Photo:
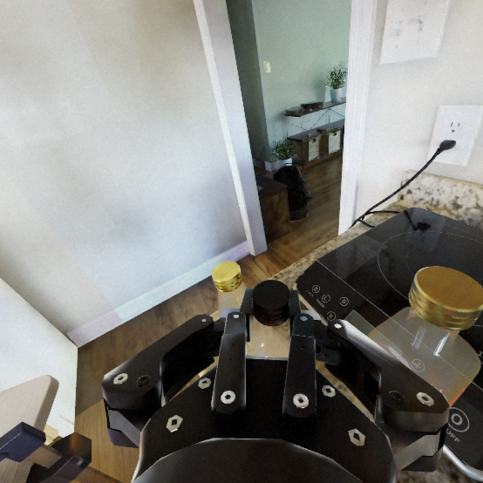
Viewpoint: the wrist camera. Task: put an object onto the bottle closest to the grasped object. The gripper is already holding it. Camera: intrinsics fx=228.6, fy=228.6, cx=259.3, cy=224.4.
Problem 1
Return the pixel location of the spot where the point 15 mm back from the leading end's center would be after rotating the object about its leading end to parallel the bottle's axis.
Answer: [269, 296]

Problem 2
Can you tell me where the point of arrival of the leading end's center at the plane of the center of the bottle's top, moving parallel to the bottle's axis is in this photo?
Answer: [275, 327]

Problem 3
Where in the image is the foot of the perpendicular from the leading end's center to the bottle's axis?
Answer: [252, 308]

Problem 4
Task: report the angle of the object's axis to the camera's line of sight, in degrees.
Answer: 37°

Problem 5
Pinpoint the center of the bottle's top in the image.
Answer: [256, 326]

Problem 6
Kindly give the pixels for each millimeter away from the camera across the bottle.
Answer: 1.1

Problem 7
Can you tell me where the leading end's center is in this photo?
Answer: [271, 309]

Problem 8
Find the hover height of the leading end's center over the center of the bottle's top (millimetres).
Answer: 24.5 mm

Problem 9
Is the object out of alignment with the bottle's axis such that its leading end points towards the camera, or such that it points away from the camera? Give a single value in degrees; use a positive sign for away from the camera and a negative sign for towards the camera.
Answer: 0

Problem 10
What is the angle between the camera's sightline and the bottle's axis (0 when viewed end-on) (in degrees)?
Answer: 33°

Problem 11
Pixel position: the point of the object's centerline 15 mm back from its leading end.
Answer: [271, 296]

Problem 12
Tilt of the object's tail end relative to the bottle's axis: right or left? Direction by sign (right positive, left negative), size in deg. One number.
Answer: 6

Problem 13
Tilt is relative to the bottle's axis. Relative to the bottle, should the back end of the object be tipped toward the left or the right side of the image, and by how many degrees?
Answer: Toward the left side, 6 degrees

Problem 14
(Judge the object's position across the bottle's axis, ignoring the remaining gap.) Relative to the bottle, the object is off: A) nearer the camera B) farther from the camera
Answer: A
